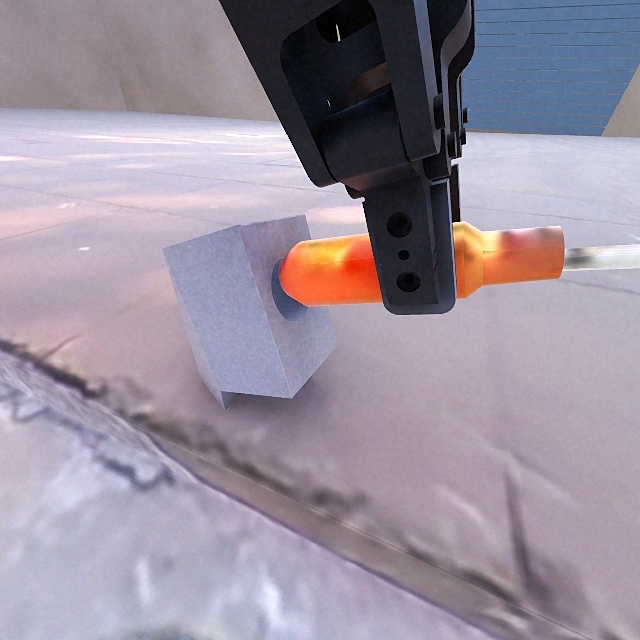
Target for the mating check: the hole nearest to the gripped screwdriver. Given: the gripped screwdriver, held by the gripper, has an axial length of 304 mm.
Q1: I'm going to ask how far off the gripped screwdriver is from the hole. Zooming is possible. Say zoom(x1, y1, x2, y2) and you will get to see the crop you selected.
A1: zoom(190, 130, 580, 520)
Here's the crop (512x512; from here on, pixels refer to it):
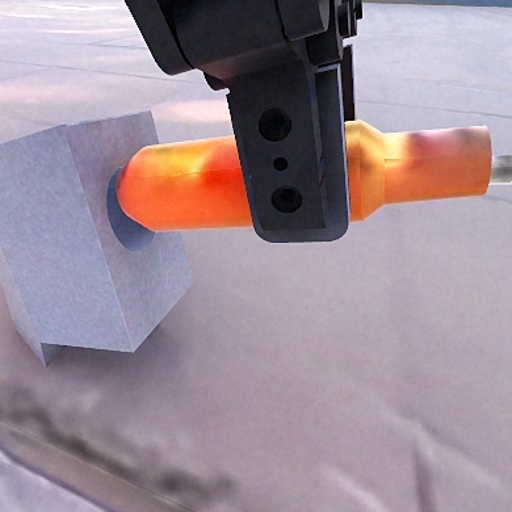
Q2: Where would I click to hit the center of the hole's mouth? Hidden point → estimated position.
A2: [134, 209]
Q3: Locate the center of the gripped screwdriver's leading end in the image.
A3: [131, 191]
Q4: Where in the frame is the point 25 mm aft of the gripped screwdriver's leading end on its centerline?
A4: [195, 186]
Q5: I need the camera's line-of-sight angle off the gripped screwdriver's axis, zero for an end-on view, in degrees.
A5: 55°
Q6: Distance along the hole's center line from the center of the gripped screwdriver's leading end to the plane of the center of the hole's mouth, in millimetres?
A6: 2.2 mm
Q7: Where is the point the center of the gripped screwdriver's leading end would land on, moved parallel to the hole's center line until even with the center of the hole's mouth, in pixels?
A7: [126, 192]
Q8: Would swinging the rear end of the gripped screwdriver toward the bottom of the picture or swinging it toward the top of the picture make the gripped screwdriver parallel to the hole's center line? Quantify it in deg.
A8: Up, 4°
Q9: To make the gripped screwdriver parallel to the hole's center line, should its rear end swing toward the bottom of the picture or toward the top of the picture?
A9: Up
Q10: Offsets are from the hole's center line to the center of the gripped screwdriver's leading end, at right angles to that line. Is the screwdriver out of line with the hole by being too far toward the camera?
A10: Yes
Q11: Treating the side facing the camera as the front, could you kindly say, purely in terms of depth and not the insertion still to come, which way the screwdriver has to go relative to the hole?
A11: Toward the back
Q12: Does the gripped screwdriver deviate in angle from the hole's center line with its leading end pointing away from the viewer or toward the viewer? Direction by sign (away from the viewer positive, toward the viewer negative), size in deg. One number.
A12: 0
